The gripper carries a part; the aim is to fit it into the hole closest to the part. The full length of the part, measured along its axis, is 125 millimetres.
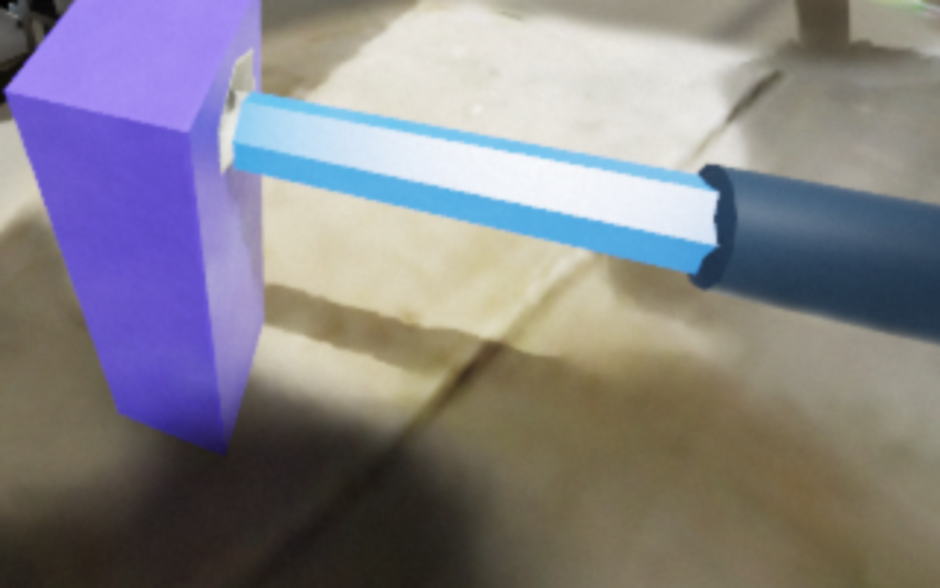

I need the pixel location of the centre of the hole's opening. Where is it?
(237, 109)
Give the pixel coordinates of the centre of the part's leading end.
(243, 129)
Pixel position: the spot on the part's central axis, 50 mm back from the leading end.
(771, 238)
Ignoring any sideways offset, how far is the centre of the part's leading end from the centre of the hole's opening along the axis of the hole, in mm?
1 mm
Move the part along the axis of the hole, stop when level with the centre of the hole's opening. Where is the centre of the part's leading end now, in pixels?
(231, 126)
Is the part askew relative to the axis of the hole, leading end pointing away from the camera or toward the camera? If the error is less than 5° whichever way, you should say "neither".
neither
